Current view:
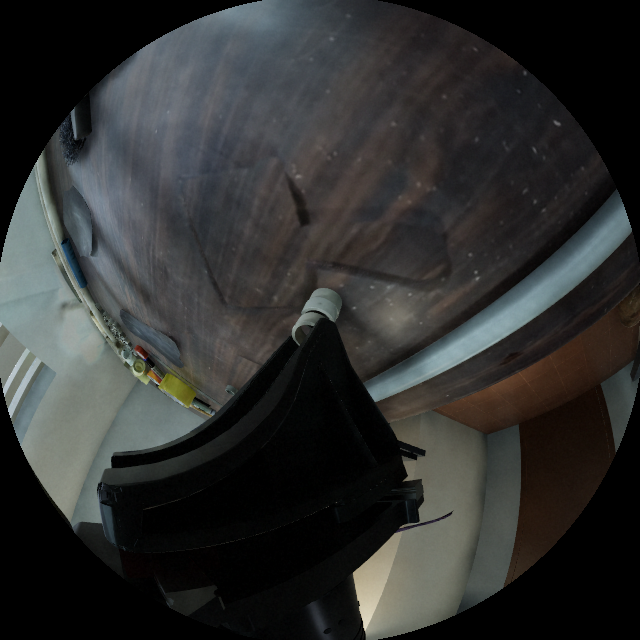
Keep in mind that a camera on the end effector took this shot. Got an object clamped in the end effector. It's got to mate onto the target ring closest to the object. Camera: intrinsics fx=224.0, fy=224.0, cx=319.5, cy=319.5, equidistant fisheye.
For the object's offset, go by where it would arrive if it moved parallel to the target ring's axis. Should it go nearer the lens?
Yes
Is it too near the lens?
No
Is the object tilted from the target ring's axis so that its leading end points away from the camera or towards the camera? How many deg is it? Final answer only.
13° away
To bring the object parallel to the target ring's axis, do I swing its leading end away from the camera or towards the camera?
towards
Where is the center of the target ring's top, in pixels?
(316, 320)
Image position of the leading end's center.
(314, 327)
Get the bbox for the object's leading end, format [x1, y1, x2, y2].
[297, 312, 331, 341]
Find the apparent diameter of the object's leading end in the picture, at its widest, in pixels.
35
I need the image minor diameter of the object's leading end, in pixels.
28
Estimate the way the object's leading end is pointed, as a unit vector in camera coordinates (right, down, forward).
[0.27, -0.52, 0.81]
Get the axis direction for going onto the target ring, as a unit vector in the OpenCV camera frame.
[0.28, -0.70, 0.66]
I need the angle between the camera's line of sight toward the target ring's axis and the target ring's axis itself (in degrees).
49
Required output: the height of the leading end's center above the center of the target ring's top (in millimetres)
4
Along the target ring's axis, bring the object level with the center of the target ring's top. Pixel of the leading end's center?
(316, 322)
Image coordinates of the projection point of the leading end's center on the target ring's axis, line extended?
(315, 325)
